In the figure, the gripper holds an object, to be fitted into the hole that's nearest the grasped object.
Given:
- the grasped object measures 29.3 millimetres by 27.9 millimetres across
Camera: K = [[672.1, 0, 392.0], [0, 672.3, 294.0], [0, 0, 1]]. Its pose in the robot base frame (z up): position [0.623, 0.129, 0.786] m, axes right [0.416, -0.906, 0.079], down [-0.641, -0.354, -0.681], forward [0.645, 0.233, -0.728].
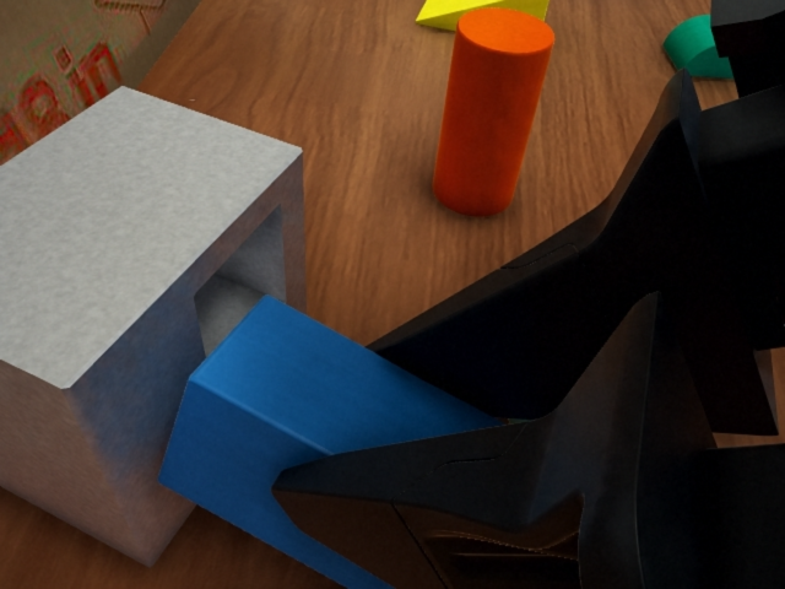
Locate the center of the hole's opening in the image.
(246, 300)
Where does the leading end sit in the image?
(211, 384)
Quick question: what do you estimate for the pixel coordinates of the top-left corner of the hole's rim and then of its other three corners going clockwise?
(280, 202), (286, 303), (213, 395), (193, 295)
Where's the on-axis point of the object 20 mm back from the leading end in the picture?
(304, 435)
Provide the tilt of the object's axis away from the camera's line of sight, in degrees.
79 degrees
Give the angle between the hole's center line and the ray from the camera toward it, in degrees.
65 degrees
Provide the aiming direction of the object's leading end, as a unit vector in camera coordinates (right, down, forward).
[-0.88, -0.48, 0.03]
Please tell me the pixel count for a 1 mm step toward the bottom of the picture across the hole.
4.9
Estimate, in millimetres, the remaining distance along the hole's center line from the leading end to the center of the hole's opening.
5.0 mm
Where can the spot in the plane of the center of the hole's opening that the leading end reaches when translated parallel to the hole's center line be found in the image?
(189, 374)
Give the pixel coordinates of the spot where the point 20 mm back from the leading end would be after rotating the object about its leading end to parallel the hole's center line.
(304, 427)
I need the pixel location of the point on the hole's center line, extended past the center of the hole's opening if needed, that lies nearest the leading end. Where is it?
(267, 308)
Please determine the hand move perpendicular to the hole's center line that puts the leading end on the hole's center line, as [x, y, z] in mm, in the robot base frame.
[19.8, 0.0, 1.9]
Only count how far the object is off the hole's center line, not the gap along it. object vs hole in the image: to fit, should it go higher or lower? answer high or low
high
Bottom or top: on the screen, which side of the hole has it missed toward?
bottom
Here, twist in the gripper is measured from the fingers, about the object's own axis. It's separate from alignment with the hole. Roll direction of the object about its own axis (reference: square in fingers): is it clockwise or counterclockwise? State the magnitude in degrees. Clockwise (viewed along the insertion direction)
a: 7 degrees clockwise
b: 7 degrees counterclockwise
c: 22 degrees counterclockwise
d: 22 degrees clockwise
a
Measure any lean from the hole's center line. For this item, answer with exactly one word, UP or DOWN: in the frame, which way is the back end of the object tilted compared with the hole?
DOWN
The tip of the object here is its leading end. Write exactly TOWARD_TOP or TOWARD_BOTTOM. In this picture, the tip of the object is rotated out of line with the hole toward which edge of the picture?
TOWARD_TOP
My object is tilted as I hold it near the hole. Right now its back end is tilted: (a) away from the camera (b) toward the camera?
a
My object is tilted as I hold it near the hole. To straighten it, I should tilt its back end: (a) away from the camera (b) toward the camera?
b
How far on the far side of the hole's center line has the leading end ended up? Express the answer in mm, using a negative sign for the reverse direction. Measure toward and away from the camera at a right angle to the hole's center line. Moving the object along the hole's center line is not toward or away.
-9.0
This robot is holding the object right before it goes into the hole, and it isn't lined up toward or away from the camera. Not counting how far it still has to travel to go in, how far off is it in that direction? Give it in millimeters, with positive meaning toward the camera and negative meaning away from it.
+9.0 mm
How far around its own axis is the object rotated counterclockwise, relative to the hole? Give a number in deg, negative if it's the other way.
-15
